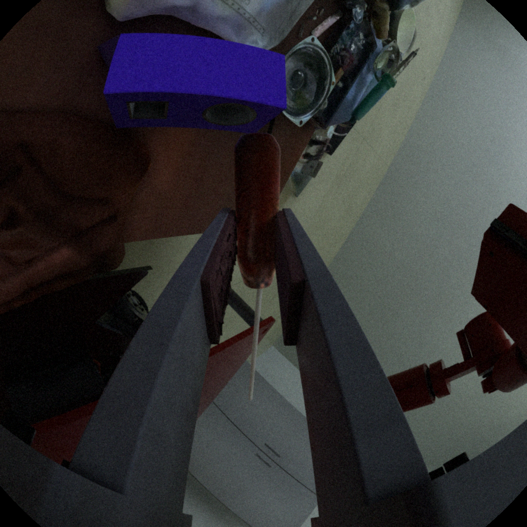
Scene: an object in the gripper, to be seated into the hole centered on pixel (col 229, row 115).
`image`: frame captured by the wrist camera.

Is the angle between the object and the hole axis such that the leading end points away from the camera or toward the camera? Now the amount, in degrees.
toward, 12 degrees

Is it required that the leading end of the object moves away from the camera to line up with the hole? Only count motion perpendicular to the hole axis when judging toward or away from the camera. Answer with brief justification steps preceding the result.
Leading end at x=257, y=134, hole at x=229, y=115
Gap along the axis ≈ 15.6 mm
Pushed straight in, it lands at x=257, y=100
Its miss has a component of 14.9 px toward the camera
Scale that way ≈ 1.01 px/mm
Offset = 14.9 / 1.01 = 14.8 mm
Final answer: yes
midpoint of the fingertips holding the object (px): x=256, y=231
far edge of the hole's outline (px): x=230, y=124
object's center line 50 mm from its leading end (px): x=255, y=255
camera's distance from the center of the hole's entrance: 11.7 cm
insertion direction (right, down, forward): [0.00, -0.99, -0.17]
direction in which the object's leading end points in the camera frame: [0.02, -0.93, -0.36]
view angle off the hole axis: 64 degrees
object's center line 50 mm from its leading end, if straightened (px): x=257, y=261
